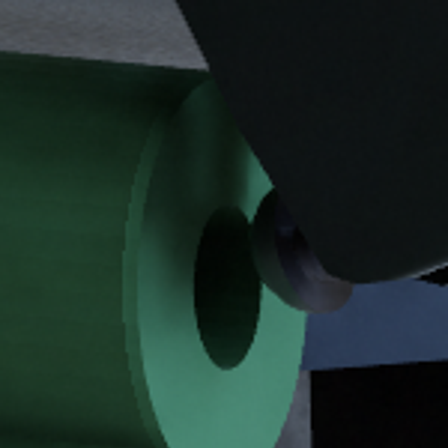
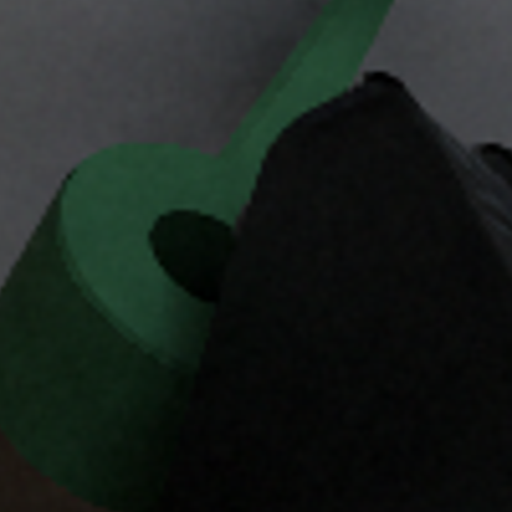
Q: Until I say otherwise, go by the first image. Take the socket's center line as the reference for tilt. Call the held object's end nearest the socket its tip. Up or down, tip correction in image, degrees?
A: Up 12°
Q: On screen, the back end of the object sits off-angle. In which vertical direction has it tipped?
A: Up
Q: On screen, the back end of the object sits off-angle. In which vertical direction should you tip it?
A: Down
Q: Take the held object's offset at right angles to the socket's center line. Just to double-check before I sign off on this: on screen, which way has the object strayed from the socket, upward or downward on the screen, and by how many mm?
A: Upward, 1.9 mm
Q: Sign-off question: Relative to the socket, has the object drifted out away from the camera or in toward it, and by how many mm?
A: In toward the camera, 1.9 mm
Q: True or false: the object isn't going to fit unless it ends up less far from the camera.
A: False
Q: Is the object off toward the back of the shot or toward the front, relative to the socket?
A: Toward the front
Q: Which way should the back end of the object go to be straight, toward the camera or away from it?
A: Away from the camera, by 14°.
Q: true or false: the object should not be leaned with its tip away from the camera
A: true
